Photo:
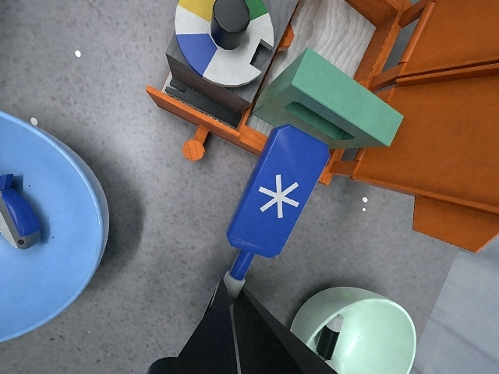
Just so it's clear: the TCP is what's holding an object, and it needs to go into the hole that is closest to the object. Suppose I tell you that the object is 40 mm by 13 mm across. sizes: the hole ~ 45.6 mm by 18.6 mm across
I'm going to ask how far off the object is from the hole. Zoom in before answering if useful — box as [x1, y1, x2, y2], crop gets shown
[140, 40, 450, 350]
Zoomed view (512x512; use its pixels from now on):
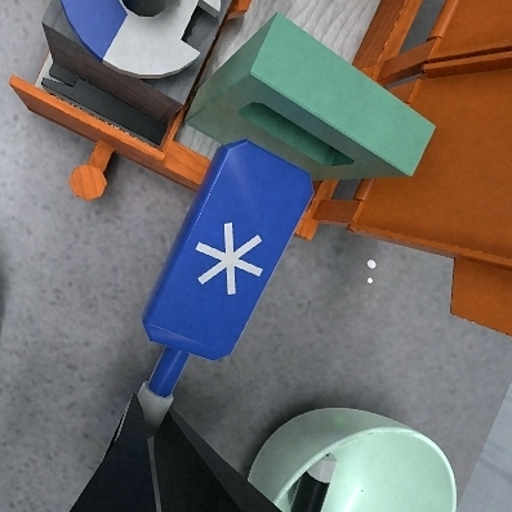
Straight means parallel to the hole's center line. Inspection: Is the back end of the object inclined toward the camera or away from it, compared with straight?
The back end is inclined 6° away from the camera.
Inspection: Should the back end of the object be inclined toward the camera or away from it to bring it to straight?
The back end should be inclined 6° toward the camera.
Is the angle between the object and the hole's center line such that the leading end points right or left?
Right
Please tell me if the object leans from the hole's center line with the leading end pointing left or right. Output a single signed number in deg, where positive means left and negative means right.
-2
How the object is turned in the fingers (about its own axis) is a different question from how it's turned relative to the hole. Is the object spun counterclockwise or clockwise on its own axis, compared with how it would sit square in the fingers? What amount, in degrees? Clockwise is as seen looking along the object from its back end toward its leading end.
Counterclockwise, 2 deg
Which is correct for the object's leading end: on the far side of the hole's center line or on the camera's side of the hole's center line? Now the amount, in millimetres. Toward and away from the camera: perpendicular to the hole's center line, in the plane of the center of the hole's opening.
Far side, 2 mm
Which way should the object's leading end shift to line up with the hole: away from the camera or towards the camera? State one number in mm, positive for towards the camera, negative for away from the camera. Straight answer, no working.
2
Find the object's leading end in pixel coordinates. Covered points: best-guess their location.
[273, 156]
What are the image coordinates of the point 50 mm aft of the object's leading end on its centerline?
[216, 272]
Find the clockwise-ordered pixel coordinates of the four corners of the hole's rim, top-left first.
[234, 112], [256, 99], [359, 163], [325, 166]
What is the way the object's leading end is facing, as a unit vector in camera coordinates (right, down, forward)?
[0.42, -0.90, -0.14]
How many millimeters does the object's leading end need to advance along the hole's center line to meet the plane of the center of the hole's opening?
9 mm
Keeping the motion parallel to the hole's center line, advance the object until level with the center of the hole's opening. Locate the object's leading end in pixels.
[283, 134]
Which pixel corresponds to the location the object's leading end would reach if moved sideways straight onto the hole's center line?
[285, 159]
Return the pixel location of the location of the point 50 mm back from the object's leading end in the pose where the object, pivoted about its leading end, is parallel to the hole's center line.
[218, 275]
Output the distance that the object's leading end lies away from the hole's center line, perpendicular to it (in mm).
5 mm
